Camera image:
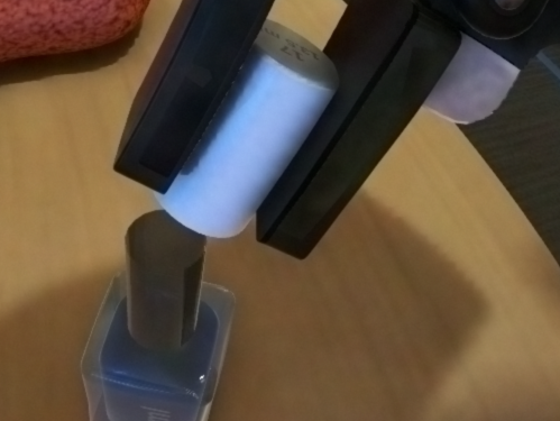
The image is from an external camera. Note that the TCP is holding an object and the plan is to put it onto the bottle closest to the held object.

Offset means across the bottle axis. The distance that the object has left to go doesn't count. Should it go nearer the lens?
Yes
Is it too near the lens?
No
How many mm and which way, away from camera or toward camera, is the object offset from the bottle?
3 mm away from the camera.
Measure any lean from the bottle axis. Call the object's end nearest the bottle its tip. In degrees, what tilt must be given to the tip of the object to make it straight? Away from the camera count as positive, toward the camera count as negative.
+8°
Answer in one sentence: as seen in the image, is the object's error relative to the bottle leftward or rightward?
Its error is rightward.
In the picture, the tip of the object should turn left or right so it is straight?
right
